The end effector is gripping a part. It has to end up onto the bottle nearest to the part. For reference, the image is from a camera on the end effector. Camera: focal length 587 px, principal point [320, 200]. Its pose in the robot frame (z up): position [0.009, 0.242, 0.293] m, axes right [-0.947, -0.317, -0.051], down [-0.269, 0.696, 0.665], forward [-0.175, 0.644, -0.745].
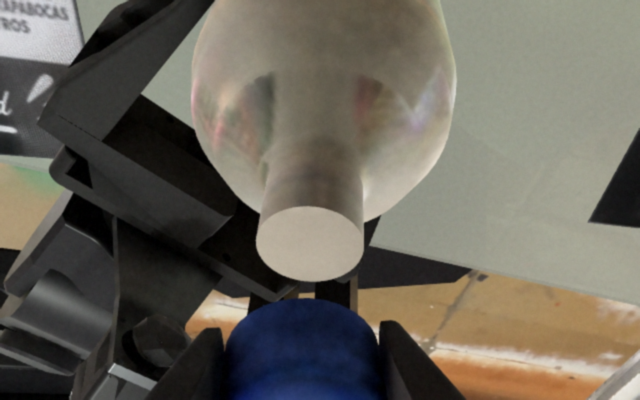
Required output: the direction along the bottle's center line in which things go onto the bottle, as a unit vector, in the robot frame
[0.00, 0.00, -1.00]
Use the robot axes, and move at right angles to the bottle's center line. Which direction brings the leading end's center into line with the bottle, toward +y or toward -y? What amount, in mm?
1.8 mm +y
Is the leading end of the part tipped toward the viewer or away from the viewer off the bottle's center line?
Away
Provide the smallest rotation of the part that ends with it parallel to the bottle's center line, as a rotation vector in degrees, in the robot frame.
[-12, 2, 0]
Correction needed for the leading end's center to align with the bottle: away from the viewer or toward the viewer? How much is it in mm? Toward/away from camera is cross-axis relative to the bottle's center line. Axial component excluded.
1.7 mm away
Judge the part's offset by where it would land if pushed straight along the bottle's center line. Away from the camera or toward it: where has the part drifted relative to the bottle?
Toward it
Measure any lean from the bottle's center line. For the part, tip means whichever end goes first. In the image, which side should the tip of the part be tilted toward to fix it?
Right
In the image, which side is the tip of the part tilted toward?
Left
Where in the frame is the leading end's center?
[302, 357]
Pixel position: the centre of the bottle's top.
[309, 246]
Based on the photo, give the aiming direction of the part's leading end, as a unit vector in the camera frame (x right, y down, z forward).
[-0.04, -0.51, 0.86]
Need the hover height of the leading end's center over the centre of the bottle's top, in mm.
29.6
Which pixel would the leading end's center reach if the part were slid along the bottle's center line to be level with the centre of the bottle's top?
[312, 241]
